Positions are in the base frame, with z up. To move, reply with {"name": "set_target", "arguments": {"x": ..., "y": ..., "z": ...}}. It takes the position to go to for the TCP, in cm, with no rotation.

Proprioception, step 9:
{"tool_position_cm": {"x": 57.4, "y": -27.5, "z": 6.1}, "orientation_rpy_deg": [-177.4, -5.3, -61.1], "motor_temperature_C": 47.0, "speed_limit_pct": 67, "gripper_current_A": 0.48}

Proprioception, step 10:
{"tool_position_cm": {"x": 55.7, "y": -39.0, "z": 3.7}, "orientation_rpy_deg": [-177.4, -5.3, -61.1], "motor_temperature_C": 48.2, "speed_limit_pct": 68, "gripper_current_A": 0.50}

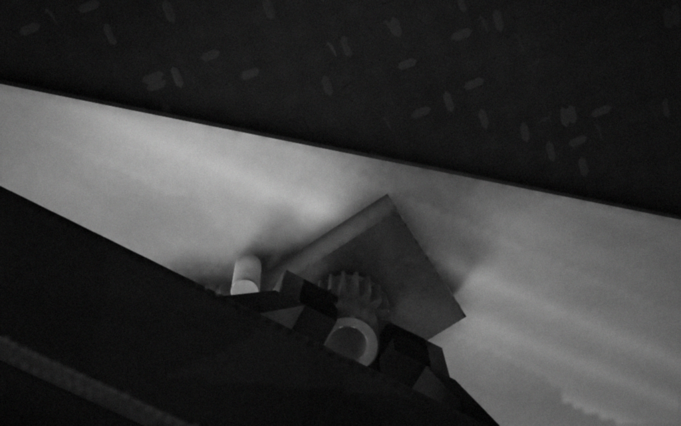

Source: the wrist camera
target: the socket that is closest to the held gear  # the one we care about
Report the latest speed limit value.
68%
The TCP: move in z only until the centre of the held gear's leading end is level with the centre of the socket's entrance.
{"name": "set_target", "arguments": {"x": 55.7, "y": -39.0, "z": 3.4}}
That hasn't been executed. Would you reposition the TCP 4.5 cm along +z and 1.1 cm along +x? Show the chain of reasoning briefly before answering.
Now at {"x": 55.7, "y": -39.0, "z": 3.7}
Move by {"x": 1.1, "y": 0.0, "z": 4.5}
x: 55.7 + 1.1 = 56.8
y: -39.0 + 0.0 = -39.0
z: 3.7 + 4.5 = 8.2
So: {"name": "set_target", "arguments": {"x": 56.8, "y": -39.0, "z": 8.2}}
